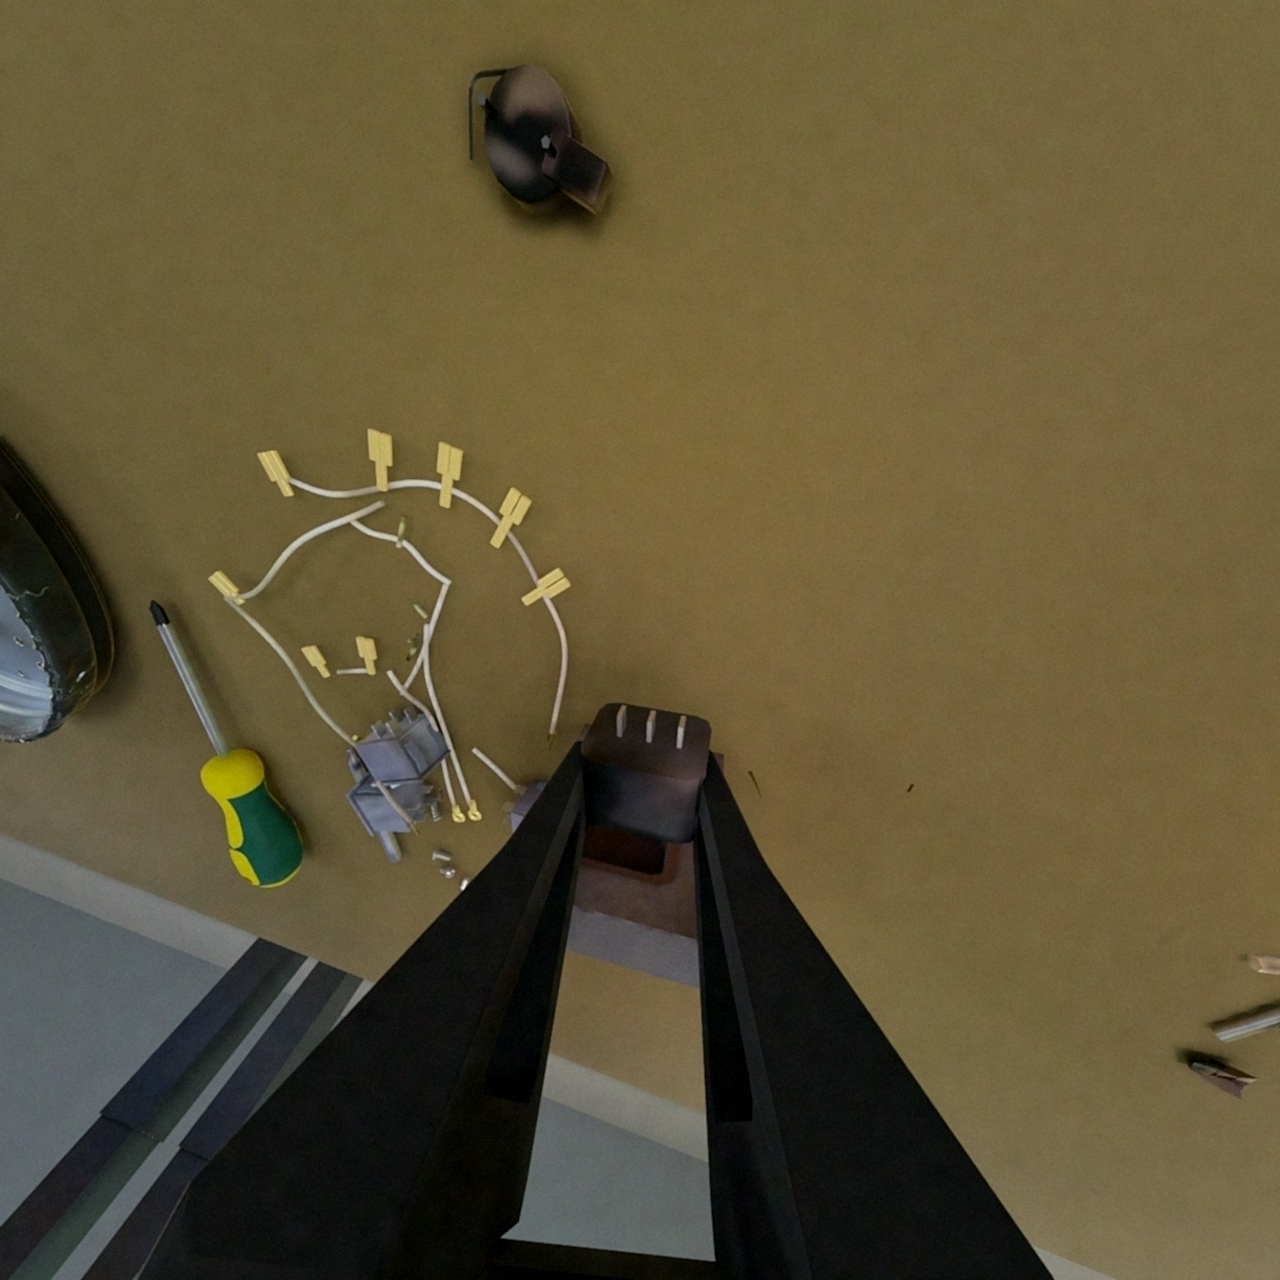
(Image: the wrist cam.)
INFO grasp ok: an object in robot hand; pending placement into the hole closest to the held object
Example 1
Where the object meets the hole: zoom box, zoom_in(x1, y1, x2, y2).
zoom_in(400, 640, 900, 1140)
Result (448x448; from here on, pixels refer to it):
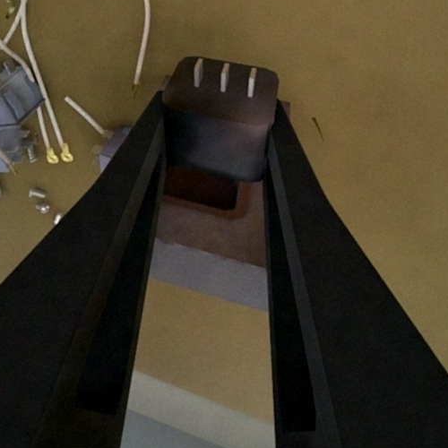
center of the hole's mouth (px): (200, 172)
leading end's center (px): (220, 142)
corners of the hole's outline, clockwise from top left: (170, 136), (245, 155), (236, 213), (150, 190)
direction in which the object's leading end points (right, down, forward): [-0.02, 0.87, 0.50]
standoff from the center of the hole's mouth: 36 mm
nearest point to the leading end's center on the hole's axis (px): (211, 102)
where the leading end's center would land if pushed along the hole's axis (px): (207, 213)

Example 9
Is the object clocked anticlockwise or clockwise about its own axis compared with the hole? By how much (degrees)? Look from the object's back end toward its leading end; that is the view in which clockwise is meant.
clockwise, 3°

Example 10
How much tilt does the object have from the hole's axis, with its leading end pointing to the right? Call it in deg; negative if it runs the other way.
+6

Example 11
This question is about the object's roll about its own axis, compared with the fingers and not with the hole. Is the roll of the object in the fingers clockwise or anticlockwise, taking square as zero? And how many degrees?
clockwise, 11°

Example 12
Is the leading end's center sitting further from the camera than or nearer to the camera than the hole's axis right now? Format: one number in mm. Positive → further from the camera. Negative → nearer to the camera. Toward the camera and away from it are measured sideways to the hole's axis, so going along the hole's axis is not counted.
-15

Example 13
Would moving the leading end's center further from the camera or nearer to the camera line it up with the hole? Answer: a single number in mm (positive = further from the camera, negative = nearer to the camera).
+15
